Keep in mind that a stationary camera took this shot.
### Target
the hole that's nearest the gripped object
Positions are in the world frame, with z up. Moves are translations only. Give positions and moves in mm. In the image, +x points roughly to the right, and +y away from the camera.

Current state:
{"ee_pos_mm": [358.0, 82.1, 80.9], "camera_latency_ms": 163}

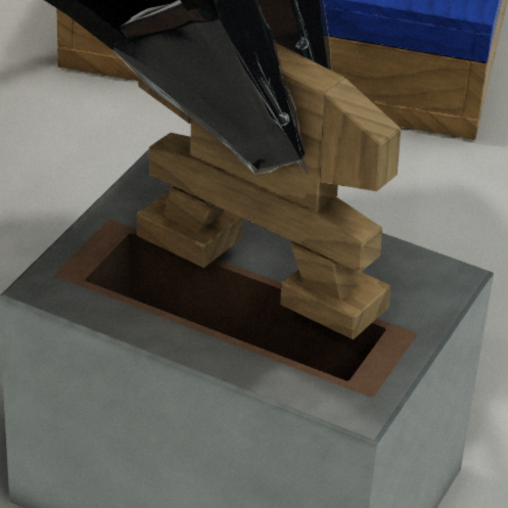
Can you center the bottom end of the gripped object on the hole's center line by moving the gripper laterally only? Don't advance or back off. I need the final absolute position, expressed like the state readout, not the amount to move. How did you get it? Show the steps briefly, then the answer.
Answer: Now at [358.0, 82.1, 80.9]
Move by [-3.5, -5.4, 0.0]
x: 358.0 - 3.5 = 354.5
y: 82.1 - 5.4 = 76.7
z: 80.9 + 0.0 = 80.9
So: [354.5, 76.7, 80.9]
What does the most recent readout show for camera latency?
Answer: 163 ms
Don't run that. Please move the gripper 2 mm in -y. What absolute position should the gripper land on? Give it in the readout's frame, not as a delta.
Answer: [358.0, 80.1, 80.9]
